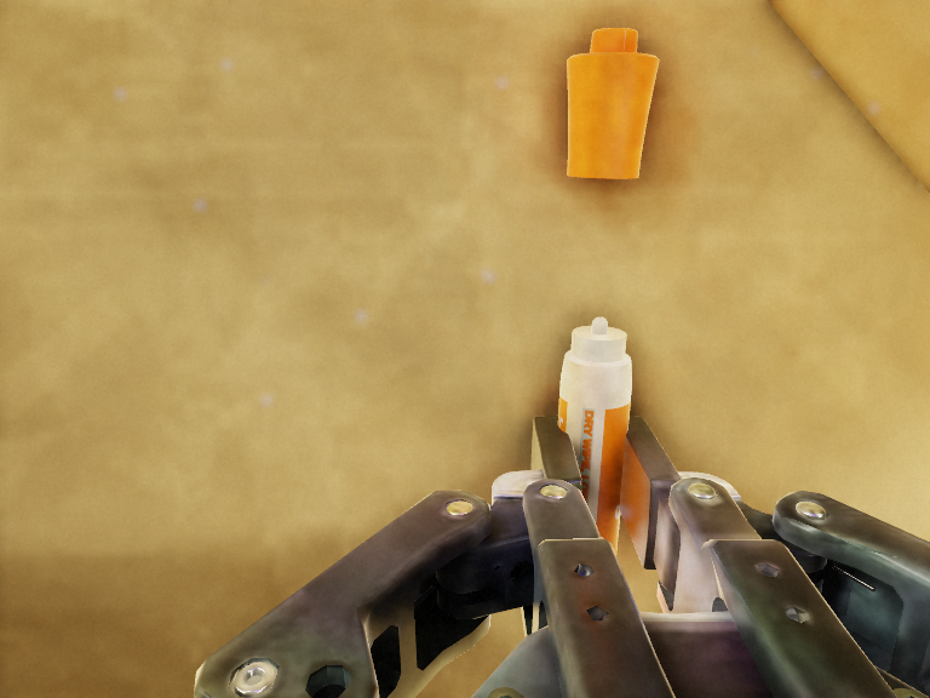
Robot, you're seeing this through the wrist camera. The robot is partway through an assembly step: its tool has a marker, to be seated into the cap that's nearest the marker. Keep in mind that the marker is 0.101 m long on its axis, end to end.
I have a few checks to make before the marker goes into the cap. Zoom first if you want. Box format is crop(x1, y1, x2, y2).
crop(440, 40, 820, 420)
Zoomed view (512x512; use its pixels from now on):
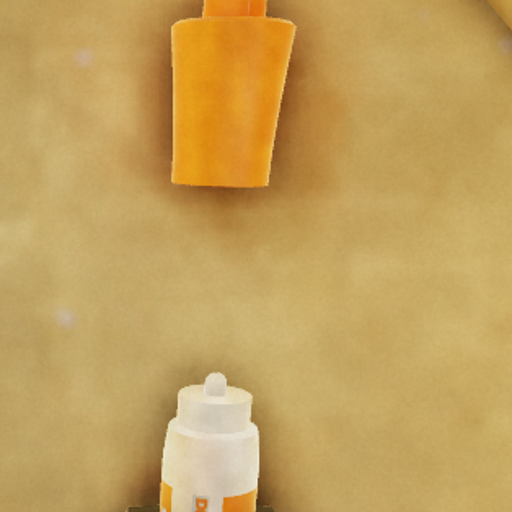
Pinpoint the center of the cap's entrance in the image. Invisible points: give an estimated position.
x=219, y=183
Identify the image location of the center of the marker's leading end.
x=216, y=372
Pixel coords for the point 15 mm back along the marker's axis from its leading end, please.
x=210, y=452
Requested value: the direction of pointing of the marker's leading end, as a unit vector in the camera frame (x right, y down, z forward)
[0.01, -0.95, -0.31]
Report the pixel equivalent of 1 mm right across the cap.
6.3
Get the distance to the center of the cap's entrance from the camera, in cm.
14.7 cm
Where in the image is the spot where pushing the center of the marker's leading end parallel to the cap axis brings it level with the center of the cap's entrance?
x=234, y=183
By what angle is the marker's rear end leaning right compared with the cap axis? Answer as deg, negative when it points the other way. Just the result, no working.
1
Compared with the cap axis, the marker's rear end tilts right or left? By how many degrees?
1° right
